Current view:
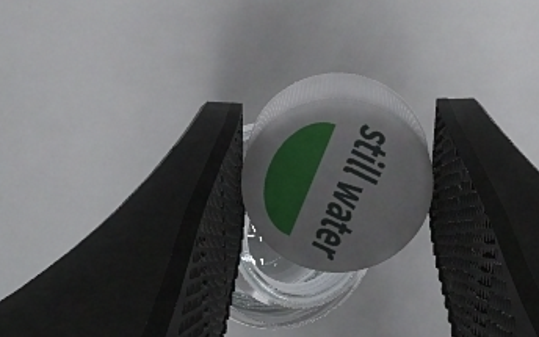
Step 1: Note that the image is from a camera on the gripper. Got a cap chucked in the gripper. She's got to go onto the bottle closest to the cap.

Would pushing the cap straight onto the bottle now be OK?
Not yet. Tilt the cap's back end 8.1° to the right and 26.7° toward the top of the picture, pivoting on its leading end. Move the cap 4 mm to the left and 14 mm toward the bottom of the picture. Then guide it straight on.
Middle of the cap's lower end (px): (337, 158)
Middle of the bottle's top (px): (303, 236)
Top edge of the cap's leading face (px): (337, 72)
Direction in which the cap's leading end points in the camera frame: [-0.01, -0.25, 0.97]
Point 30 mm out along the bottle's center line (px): (325, 247)
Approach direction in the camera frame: [-0.17, 0.21, 0.96]
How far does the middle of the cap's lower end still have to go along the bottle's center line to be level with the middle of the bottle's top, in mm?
Unclear from nearly end-on: about 9 to 25 mm. A look from the side would settle it.
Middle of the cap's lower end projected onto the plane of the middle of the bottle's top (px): (322, 162)
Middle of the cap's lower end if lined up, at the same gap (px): (316, 243)
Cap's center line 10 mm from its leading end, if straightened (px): (347, 155)
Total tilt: 28.1°
